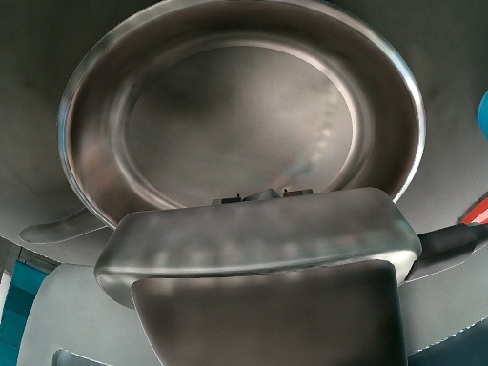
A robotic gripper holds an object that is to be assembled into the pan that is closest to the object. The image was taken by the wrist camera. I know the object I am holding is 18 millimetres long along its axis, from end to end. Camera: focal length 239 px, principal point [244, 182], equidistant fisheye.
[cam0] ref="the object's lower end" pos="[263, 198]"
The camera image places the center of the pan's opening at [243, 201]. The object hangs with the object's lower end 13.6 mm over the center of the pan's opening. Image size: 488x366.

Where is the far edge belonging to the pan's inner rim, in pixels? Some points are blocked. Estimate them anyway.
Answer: [250, 262]
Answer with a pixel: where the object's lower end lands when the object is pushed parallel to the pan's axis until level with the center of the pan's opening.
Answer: [261, 178]
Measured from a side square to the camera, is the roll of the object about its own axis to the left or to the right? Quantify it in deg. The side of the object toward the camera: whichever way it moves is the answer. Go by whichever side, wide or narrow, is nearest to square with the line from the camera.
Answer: left, 25.5°
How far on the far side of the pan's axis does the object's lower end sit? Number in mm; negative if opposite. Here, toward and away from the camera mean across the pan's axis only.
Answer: -21.3
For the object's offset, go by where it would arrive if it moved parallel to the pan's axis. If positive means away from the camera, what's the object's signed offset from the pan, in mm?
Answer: -21.3 mm
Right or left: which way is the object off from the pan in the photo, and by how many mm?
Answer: Right, 11.7 mm
